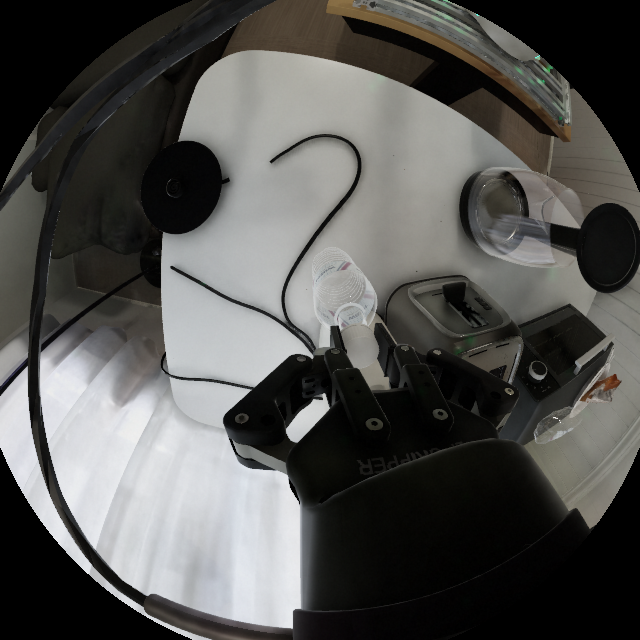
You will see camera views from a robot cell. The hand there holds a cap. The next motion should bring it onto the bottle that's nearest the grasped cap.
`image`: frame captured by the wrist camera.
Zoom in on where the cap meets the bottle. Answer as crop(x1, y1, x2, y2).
crop(300, 280, 400, 380)
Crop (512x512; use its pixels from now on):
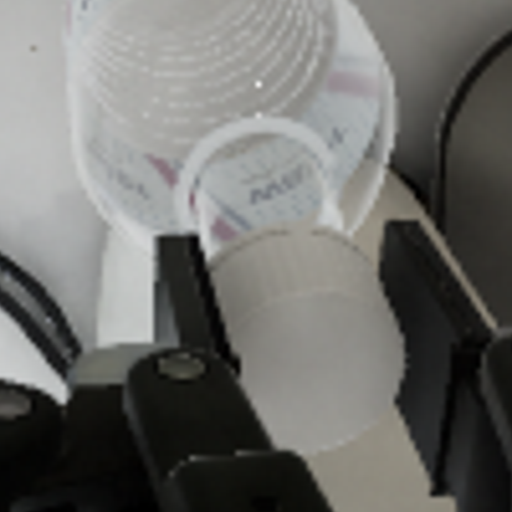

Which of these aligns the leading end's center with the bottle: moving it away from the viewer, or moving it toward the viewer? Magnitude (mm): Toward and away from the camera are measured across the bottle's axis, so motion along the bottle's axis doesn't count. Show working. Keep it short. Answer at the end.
Leading end at (284, 305), bottle at (275, 244)
Gap along the axis ≈ 19.2 mm
Pushed straight on, it lands at (263, 239)
Its miss has a component of 8.9 px toward the viewer
Scale that way ≈ 5.43 px/mm
Offset = 8.9 / 5.43 = 1.6 mm
Answer: 1.6 mm away
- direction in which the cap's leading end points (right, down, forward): [-0.05, -0.46, 0.89]
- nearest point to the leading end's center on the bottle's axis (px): (298, 310)
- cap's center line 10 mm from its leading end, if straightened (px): (297, 344)
